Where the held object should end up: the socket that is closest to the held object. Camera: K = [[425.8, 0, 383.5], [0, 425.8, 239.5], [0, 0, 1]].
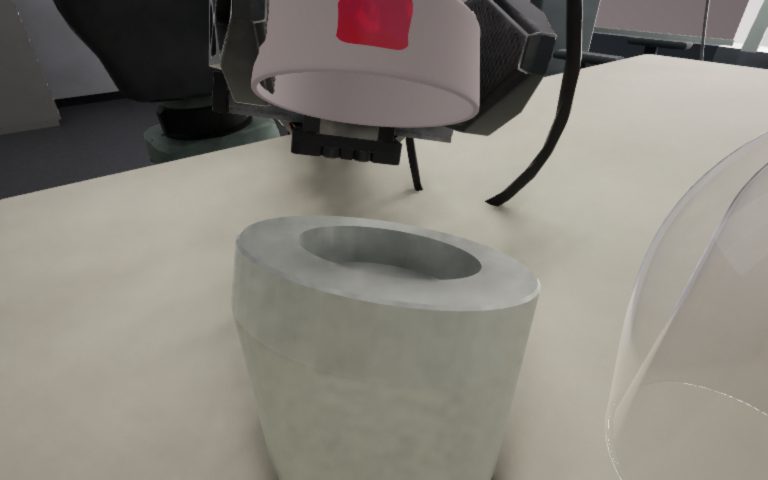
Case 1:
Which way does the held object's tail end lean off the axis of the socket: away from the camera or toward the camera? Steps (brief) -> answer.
If it were straight, the held object would be seen about 94° from end-on
It's seen about 102° from end-on
Its tail end leans 102 - 94 = 8° away from the camera, so its leading end points toward the camera
So: away

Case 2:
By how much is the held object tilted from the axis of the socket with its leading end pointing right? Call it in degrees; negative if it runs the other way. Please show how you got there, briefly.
Leading end at [366, 106]
10 mm back along its center line: [371, 49]
If it were straight, that would be at [374, 47]
The difference has a component of 3.4 px left
At about 5.61 px/mm, that's 3.4 / 5.61 = 0.6 mm
Its tail end leans asin(0.6 / 10) = 3° that way, so its leading end points right
So: 3

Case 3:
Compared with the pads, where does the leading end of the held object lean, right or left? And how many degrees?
0°

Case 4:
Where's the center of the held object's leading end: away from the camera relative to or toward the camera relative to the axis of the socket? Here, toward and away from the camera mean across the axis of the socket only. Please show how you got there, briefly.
Leading end at [366, 106], socket at [389, 248]
Gap along the axis ≈ 28.8 mm
Pushed straight in, it lands at [345, 256]
Its miss has a component of 15.1 px toward the camera
Scale that way ≈ 1.22 px/mm
Offset = 15.1 / 1.22 = 12.4 mm
So: toward
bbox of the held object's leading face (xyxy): [250, 70, 478, 128]
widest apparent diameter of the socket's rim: 186 px
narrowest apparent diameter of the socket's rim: 46 px
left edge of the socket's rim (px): [299, 234]
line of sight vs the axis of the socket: 76°
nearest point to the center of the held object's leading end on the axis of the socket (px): [411, 117]
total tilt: 9°
